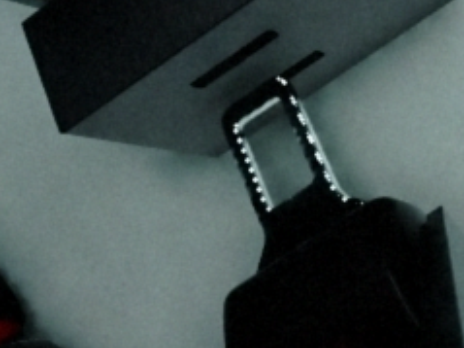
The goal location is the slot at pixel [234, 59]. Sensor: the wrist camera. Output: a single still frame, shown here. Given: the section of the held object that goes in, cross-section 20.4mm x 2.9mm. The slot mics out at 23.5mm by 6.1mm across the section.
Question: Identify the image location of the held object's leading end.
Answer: (251, 93)

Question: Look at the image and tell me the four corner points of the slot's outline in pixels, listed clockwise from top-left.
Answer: (188, 85), (268, 29), (281, 34), (202, 89)

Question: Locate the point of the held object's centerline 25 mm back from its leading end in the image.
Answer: (289, 183)

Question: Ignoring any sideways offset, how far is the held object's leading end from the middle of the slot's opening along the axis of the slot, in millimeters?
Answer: 3.0 mm

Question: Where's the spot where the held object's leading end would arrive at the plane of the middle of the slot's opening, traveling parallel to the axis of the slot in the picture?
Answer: (246, 82)

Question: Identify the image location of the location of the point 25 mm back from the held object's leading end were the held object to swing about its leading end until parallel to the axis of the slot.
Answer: (294, 184)

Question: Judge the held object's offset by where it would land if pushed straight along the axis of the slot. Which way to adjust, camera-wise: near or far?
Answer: Near.

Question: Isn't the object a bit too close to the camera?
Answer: No

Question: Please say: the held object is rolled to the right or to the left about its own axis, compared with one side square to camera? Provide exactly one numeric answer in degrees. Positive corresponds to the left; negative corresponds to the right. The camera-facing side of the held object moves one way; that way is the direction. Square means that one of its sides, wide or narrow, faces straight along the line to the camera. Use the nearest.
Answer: 22.7

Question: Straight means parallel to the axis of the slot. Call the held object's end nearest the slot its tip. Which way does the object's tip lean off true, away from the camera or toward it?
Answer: Away

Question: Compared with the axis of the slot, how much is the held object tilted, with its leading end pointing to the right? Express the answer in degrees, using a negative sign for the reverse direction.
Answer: 1.8

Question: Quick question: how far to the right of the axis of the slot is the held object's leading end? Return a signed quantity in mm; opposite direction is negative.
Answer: 0.3
